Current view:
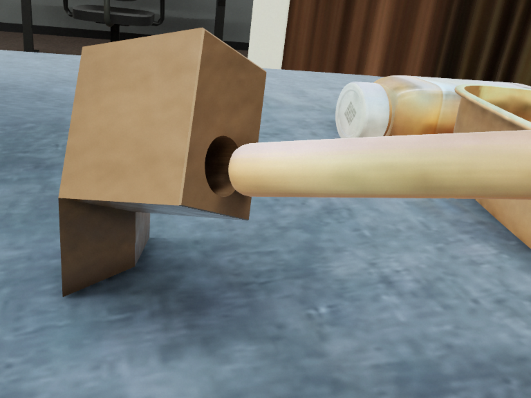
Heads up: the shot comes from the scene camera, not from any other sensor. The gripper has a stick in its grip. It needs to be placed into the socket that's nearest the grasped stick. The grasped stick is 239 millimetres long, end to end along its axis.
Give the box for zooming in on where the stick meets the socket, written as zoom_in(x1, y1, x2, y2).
zoom_in(170, 20, 440, 290)
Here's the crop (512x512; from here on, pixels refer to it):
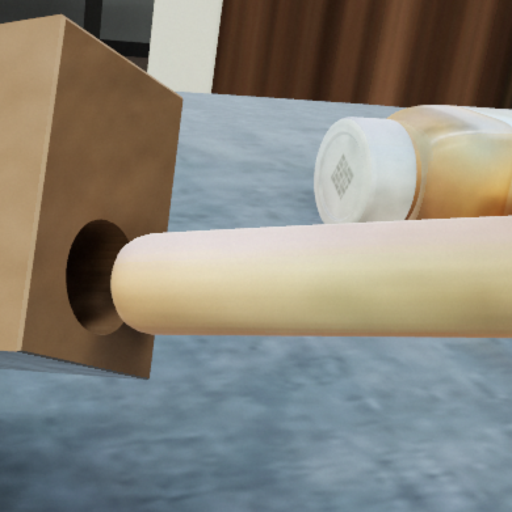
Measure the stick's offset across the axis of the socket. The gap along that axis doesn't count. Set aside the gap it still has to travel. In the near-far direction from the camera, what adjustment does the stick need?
Move it nearer the camera.
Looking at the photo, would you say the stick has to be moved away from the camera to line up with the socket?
No
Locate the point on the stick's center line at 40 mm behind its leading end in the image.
(380, 281)
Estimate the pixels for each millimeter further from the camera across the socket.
4.0
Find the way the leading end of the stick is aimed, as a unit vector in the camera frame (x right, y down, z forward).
[-0.85, -0.02, 0.52]
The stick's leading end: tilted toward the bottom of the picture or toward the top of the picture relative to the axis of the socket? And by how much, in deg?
down, 1°
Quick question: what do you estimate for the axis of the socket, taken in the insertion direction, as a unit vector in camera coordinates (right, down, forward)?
[-0.85, -0.04, 0.53]
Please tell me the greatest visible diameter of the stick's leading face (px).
85 px
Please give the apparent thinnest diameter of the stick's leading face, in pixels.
48 px
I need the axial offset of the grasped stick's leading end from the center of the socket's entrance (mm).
1.5 mm
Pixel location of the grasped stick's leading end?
(128, 284)
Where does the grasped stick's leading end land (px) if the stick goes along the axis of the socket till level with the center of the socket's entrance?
(120, 284)
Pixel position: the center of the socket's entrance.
(102, 277)
